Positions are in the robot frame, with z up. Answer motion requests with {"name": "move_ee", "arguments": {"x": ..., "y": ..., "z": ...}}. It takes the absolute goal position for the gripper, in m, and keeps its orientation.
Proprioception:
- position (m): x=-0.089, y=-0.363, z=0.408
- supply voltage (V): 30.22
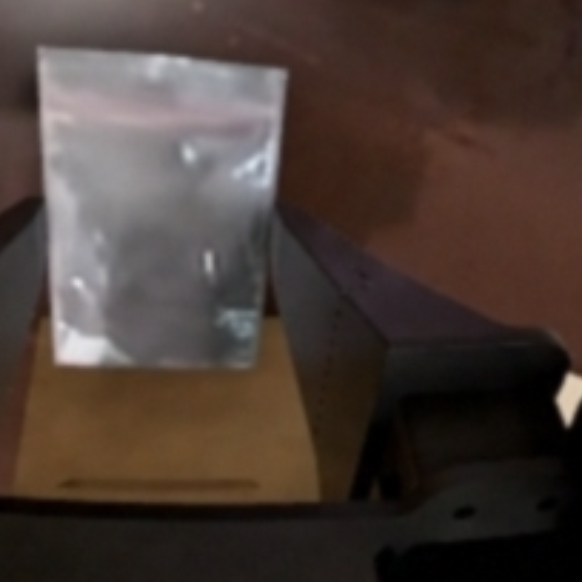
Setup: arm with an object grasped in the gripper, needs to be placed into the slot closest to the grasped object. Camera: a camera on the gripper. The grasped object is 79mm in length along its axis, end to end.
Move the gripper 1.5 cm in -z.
{"name": "move_ee", "arguments": {"x": -0.089, "y": -0.363, "z": 0.393}}

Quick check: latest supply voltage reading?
30.22 V
